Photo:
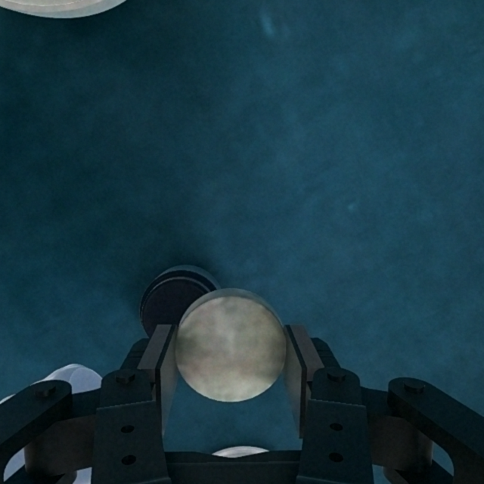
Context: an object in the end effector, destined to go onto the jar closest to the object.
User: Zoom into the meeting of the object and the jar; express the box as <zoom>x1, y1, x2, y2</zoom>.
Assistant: <zoom>110, 200, 370, 460</zoom>
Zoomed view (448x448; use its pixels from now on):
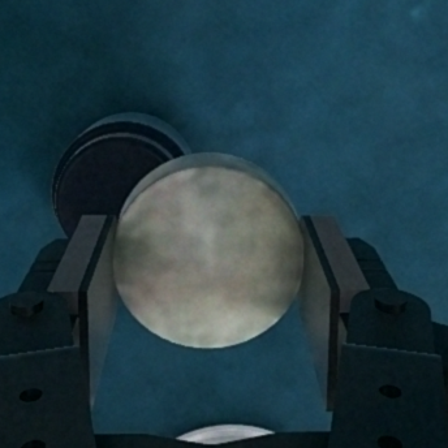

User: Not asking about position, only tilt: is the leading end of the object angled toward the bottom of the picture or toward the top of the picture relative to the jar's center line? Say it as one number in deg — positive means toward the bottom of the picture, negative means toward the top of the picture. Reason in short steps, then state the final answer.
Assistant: Leading end at (208, 239)
10 mm back along its center line: (208, 259)
If it were straight, that would be at (209, 254)
The difference has a component of 5.4 px toward the bottom of the picture
At about 4.79 px/mm, that's 5.4 / 4.79 = 1.1 mm
Its back end leans asin(1.1 / 10) = 6° that way, so its leading end points toward the top of the picture
=> -6

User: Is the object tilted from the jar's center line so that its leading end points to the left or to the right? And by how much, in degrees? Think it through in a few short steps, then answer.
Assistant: Leading end at (208, 239)
10 mm back along its center line: (208, 259)
If it were straight, that would be at (209, 254)
The difference has a component of 0.5 px to the left
At about 4.89 px/mm, that's 0.5 / 4.89 = 0.1 mm
Its back end leans asin(0.1 / 10) = 1° that way, so its leading end points to the right
=> Right, 1°
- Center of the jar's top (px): (119, 202)
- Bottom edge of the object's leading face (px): (208, 324)
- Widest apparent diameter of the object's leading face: 184 px
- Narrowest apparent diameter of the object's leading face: 172 px
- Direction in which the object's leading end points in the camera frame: [-0.03, -0.18, 0.98]
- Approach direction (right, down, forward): [-0.04, -0.07, 1.00]
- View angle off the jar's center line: 15°
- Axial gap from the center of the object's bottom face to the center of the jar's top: 34.6 mm
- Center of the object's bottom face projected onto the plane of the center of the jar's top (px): (207, 201)
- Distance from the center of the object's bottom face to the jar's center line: 23.2 mm
